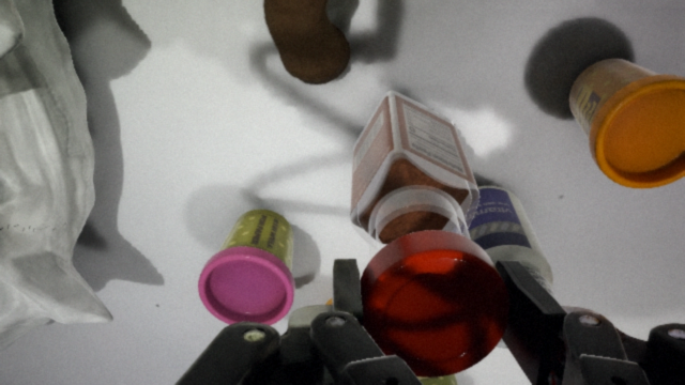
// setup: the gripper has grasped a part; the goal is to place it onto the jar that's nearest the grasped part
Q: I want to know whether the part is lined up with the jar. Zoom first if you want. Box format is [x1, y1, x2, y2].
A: [270, 65, 590, 385]
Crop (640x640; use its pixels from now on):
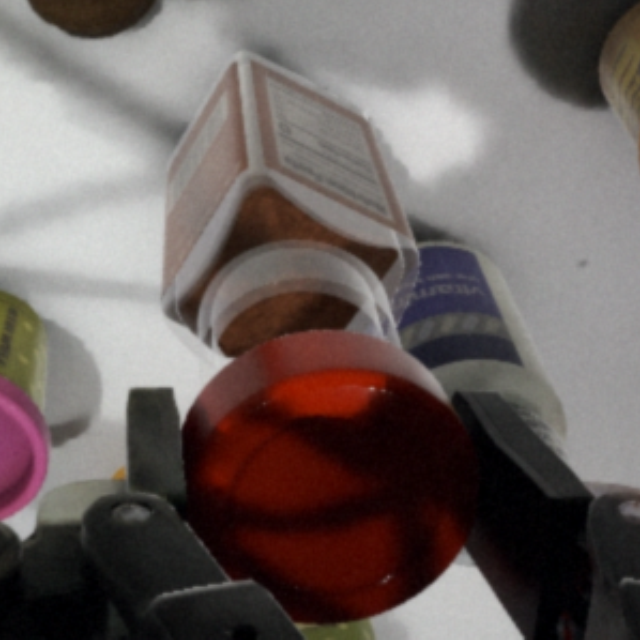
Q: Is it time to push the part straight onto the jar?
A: Not yet. Swing the part's rear end 6.1° left and 7.5° to the far side, pivoting on its leading end. Shift the part 7.1 mm to the far side. Then push it straight on.
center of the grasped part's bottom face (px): (315,456)
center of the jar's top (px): (299,366)
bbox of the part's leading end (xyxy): [176, 329, 455, 571]
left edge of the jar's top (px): (199,380)
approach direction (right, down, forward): [0.04, -0.49, 0.87]
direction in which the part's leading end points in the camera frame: [-0.04, -0.36, 0.93]
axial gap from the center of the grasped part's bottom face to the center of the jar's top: 33.9 mm
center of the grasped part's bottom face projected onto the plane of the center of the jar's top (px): (297,335)
